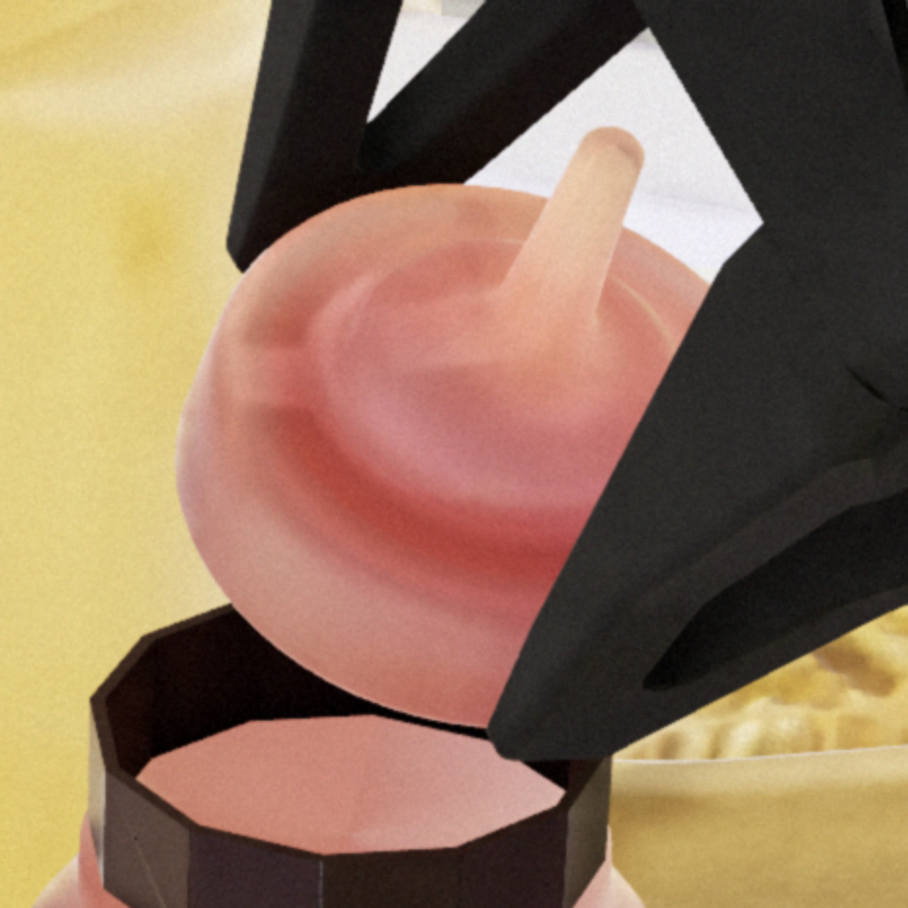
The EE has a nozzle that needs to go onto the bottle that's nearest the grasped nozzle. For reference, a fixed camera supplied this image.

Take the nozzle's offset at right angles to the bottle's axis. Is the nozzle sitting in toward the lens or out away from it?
out
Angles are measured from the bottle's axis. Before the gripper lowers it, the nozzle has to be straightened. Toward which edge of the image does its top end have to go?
Left
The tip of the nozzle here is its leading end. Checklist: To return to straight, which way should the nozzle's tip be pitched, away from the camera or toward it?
The tip should be pitched 23° toward the camera.
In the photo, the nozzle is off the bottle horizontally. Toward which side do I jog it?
The left side
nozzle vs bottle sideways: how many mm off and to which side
10 mm, right
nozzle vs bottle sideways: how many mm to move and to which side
10 mm, left
